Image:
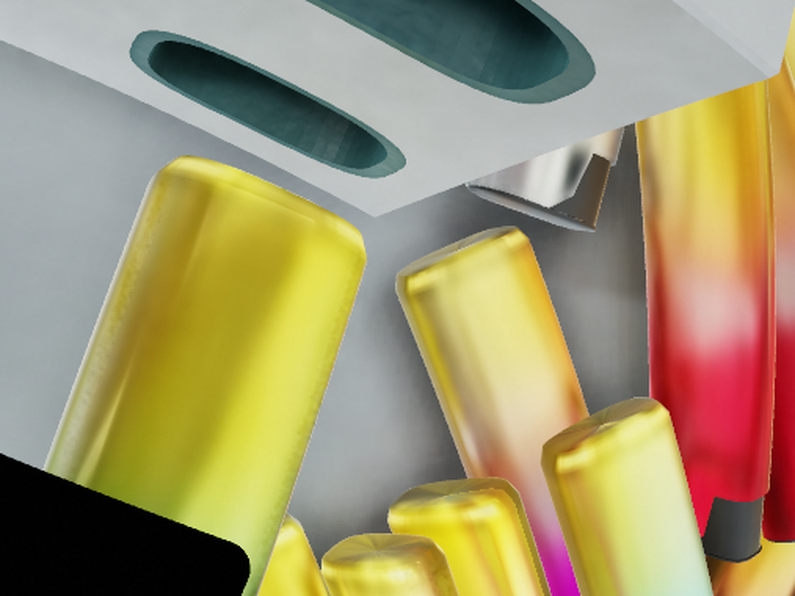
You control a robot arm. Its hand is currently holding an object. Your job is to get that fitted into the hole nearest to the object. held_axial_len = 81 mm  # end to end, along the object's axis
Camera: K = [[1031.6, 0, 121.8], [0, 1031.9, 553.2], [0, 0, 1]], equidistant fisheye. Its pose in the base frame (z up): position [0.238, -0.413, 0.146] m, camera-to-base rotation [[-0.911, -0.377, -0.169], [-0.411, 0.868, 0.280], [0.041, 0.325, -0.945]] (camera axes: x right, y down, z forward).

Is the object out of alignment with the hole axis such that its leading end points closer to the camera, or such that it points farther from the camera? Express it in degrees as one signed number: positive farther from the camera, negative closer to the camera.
7
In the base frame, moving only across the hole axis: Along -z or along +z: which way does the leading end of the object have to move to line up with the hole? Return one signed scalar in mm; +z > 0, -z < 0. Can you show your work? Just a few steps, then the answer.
Move right ≈ -3.4 mm, along [-0.99, -0.03, 0.14]
Move farther from the camera ≈ 1.7 mm, along [-0.14, 0.20, -0.97]
z: -3.4 × 0.14 + 1.7 × -0.97 = -2.1 mm
So: -2.1
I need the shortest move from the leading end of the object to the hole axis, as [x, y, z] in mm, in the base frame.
[3.1, 0.4, -2.1]
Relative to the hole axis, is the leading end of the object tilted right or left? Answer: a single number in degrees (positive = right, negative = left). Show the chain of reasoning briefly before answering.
Leading end at (266, 199)
30 mm back along its center line: (160, 506)
If it were straight, that would be at (137, 498)
The difference has a component of 22.5 px right
At about 11.38 px/mm, that's 22.5 / 11.38 = 2.0 mm
Its back end leans asin(2.0 / 30) = 4° that way, so its leading end points left
So: -4
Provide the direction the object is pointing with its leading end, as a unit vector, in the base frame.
[0.05, -0.94, -0.33]
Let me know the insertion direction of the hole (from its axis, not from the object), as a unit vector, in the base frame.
[0.00, -0.98, -0.20]
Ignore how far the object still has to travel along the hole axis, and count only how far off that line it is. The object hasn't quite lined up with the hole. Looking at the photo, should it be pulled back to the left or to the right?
It should be pulled back to the left.
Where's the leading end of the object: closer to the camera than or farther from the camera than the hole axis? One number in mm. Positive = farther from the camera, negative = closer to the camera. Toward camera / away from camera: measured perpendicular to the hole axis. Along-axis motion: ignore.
-1.7
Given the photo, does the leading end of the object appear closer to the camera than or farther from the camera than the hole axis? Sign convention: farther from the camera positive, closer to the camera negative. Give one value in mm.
-1.7
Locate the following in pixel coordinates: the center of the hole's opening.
(267, 106)
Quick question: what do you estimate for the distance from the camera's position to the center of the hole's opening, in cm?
10.1 cm
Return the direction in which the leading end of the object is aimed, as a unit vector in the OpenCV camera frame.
[0.33, -0.94, 0.04]
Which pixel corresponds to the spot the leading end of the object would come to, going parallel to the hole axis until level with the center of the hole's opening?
(302, 115)
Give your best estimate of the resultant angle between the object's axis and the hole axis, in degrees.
8
